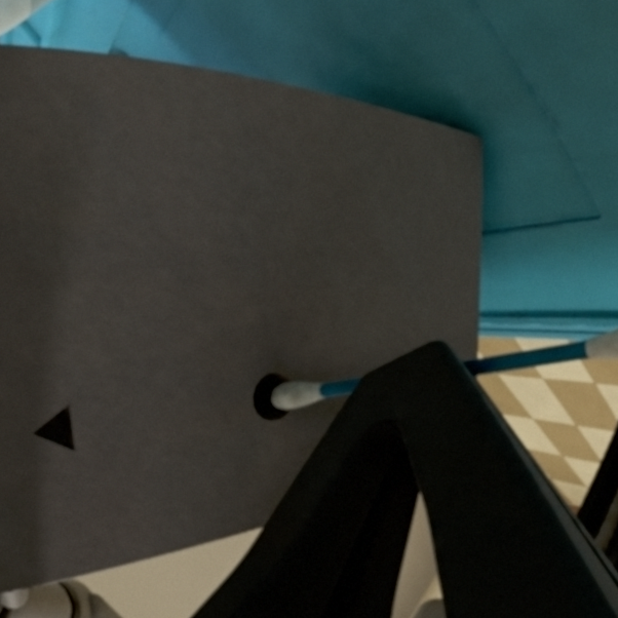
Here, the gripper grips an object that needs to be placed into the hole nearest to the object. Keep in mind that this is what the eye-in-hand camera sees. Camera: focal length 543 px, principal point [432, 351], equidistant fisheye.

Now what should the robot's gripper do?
Swing the object's rear end 16° toward the bottom of the picture, pivoting on its leading end. Then push it straight in.
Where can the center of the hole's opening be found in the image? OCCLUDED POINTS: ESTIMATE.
[274, 397]
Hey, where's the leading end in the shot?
[275, 397]
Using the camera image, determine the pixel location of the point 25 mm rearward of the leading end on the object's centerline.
[367, 384]
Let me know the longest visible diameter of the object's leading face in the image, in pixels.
21
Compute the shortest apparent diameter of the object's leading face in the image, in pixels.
17
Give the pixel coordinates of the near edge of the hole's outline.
[254, 389]
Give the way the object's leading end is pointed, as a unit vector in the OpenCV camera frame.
[-0.78, 0.15, 0.61]
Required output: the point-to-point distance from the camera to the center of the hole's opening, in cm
10.4 cm
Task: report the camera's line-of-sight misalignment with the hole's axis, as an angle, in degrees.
32
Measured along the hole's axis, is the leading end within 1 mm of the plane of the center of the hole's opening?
Yes
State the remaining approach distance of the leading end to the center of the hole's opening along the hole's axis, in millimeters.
0 mm
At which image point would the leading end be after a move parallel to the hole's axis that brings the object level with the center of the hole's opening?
[275, 397]
